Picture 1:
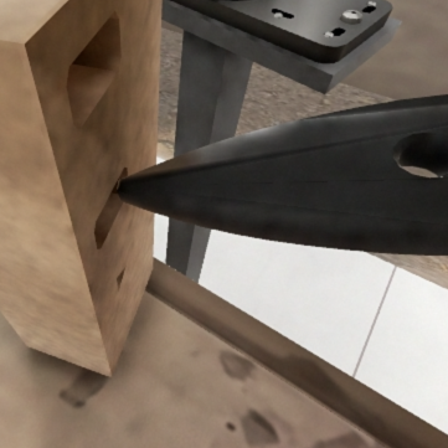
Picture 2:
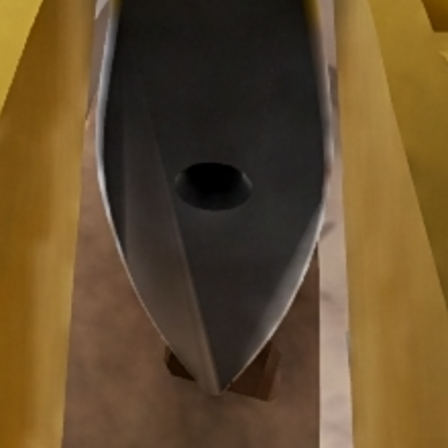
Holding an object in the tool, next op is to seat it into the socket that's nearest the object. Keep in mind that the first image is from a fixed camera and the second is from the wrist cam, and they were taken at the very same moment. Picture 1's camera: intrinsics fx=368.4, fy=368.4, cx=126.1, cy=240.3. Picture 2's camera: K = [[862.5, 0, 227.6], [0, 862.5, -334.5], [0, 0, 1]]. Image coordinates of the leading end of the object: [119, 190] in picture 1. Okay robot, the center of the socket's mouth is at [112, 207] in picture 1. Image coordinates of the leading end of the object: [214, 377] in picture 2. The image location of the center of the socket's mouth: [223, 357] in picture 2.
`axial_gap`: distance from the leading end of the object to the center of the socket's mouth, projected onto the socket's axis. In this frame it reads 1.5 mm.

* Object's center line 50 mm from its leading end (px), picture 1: [403, 172]
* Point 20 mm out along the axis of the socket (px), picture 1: [203, 231]
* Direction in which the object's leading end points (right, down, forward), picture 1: [-0.96, 0.02, 0.29]
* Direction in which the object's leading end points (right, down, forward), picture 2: [-0.01, 0.90, 0.43]
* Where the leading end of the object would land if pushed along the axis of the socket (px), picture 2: [212, 384]
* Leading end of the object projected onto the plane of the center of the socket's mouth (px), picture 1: [113, 189]
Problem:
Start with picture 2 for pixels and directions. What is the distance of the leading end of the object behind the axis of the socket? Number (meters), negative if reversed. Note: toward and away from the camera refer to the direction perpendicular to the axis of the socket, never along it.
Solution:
-0.0046
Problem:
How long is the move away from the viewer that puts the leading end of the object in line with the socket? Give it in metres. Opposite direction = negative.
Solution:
+0.0046
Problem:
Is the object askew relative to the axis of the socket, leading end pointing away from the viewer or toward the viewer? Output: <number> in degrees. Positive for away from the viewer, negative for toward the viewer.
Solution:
+14
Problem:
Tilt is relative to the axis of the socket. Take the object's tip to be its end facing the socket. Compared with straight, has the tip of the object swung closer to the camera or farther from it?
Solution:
farther
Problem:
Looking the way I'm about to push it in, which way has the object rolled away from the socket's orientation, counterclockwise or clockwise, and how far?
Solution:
Counterclockwise, 4°.
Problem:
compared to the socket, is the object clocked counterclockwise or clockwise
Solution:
counterclockwise
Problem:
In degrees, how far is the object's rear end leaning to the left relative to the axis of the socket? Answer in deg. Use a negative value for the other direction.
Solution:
+9
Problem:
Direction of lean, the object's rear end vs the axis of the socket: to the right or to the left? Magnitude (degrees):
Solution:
Left, 9°
